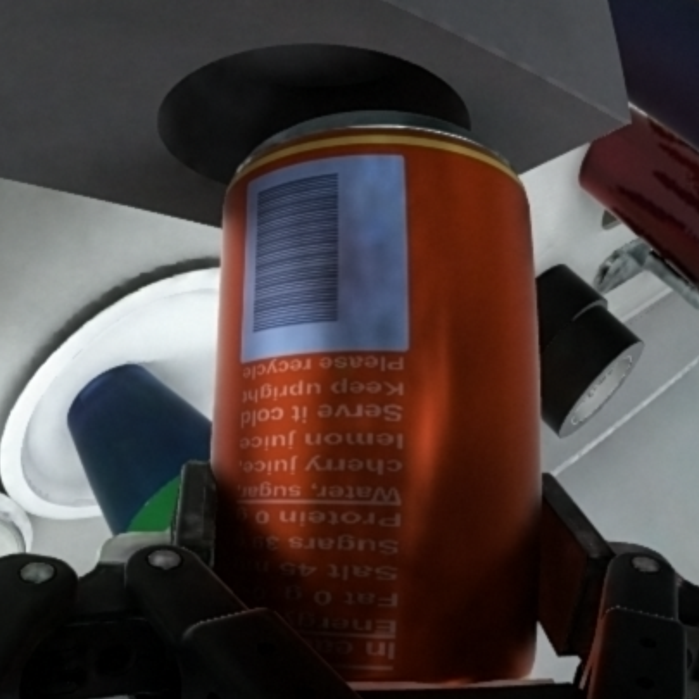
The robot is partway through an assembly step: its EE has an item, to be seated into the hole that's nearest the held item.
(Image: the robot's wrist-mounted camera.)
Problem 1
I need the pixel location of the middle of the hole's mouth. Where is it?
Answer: (313, 133)

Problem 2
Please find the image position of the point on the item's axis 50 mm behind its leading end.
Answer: (375, 393)

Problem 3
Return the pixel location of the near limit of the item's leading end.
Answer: (379, 105)

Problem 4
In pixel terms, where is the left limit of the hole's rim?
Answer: (158, 136)

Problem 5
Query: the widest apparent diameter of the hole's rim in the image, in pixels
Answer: 313 px

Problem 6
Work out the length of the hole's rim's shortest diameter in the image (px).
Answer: 154 px

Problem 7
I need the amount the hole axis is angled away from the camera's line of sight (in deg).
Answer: 61°

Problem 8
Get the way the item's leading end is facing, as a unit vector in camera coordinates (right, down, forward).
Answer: [0.07, -0.98, 0.21]

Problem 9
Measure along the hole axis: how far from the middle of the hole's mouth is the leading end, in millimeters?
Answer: 5 mm

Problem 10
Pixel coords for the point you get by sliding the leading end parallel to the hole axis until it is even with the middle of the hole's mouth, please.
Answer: (374, 148)

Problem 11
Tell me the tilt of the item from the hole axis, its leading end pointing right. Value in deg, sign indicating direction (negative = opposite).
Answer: 0

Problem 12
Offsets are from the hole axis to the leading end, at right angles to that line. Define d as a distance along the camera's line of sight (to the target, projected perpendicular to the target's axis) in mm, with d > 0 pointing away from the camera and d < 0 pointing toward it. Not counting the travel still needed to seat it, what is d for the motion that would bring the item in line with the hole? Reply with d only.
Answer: -7

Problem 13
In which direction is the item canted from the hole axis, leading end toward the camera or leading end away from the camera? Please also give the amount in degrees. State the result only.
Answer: toward, 1°

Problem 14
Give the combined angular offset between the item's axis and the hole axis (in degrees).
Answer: 1°
